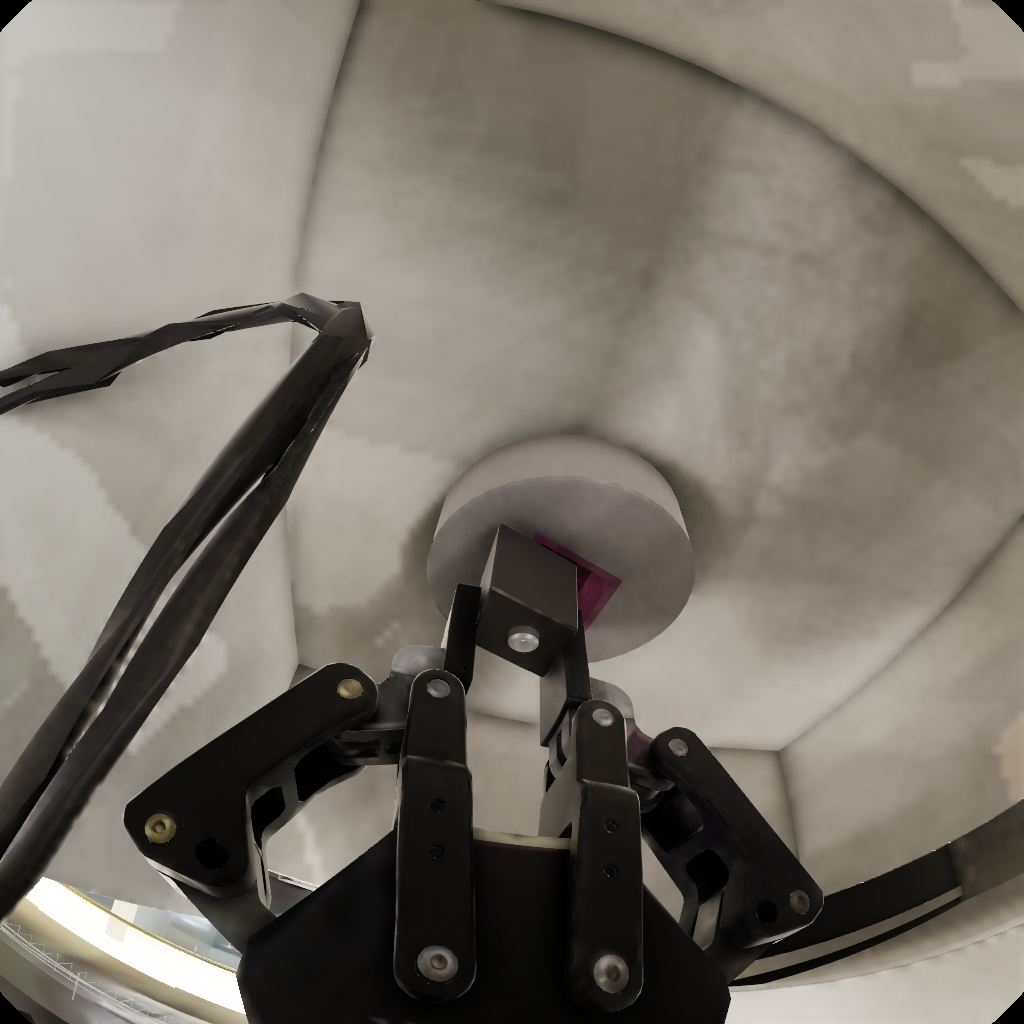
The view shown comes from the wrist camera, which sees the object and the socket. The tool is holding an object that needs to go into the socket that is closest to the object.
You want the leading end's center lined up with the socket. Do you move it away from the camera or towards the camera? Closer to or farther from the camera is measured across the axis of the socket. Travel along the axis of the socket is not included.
away
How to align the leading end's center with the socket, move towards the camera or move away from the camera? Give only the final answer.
away
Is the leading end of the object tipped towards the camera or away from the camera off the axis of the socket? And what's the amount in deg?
1 degree away
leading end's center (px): [525, 572]
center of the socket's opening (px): [560, 590]
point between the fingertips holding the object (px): [512, 621]
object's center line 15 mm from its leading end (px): [522, 610]
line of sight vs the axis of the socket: 47 degrees
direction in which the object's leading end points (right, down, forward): [0.08, -0.60, 0.79]
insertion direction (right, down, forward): [0.08, -0.61, 0.79]
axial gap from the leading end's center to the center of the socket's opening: 4.2 mm
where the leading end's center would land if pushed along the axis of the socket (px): [526, 562]
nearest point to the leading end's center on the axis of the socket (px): [560, 600]
